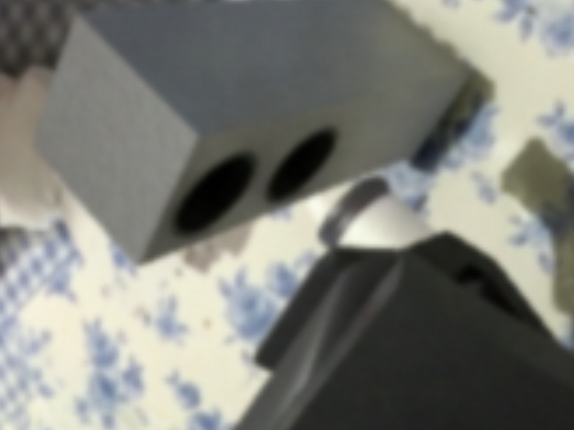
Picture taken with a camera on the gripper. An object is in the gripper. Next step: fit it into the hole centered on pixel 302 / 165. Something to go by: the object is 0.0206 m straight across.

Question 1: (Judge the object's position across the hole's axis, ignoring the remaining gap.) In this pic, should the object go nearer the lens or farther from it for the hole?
Farther
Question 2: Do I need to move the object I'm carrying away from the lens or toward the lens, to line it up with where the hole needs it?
I need to move it away from the lens.
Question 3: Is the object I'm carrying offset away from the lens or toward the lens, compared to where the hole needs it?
It's offset toward the lens.
